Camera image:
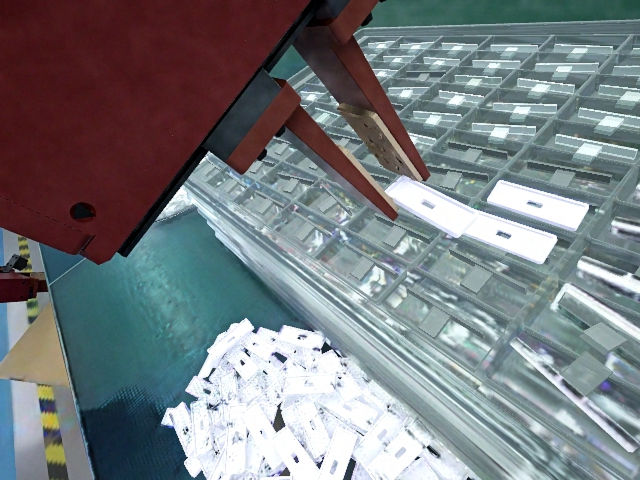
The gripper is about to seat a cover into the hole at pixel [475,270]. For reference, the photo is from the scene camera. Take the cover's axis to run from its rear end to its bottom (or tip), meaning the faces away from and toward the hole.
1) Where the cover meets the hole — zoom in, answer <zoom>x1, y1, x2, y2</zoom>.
<zoom>320, 160, 600, 440</zoom>
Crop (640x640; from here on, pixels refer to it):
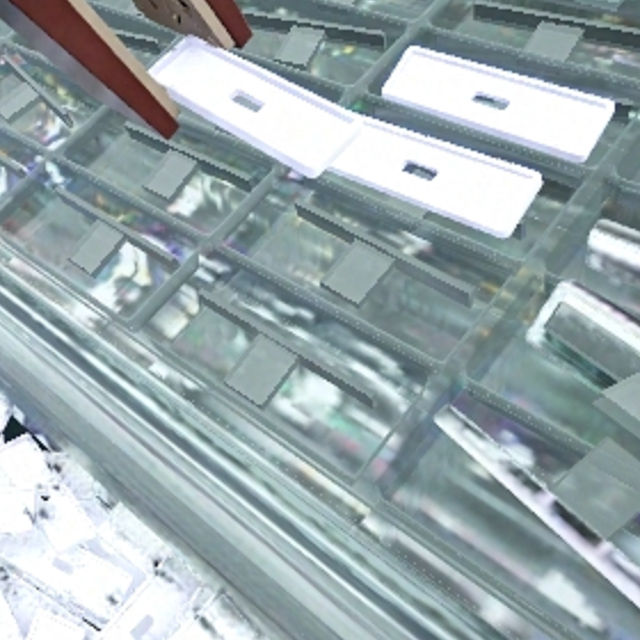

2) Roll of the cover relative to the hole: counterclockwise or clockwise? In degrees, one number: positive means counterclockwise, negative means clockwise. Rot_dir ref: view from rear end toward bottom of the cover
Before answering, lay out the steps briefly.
Across its bottom, its midline runs from [222, 129] to [271, 84]
Matched to the hole, that would run from [225, 131] to [269, 83]
So it's rolled about 5° clockwise
Answer: -5

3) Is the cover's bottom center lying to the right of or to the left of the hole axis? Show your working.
Bottom at [247, 106], hole at [356, 253]
Gap along the axis ≈ 24.5 mm
Pushed straight in, it lands at [261, 201]
Its miss has a component of 89.6 px left
Scale that way ≈ 5.97 px/mm
Offset = 89.6 / 5.97 = 15.0 mm
Answer: Left

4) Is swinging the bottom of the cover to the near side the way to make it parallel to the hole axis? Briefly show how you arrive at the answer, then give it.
If it were straight, the cover would be seen about 47° from end-on
It's seen about 42° from end-on
Its rear end leans 47 - 42 = 5° to the near side, so its bottom points to the far side
Answer: Yes

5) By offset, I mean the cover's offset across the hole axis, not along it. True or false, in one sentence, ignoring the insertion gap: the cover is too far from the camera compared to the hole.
True, it is too far from the camera.

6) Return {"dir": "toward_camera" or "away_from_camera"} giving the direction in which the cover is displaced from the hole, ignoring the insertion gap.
{"dir": "away_from_camera"}

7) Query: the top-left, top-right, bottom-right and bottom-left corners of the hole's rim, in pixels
[288, 167], [517, 267], [443, 362], [218, 241]

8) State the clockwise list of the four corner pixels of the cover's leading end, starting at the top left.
[146, 85], [192, 44], [366, 131], [313, 182]

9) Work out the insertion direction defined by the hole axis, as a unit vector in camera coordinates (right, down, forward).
[0.32, 0.66, 0.68]

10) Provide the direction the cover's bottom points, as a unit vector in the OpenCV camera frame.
[0.34, 0.59, 0.74]

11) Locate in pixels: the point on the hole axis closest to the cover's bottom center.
[354, 155]
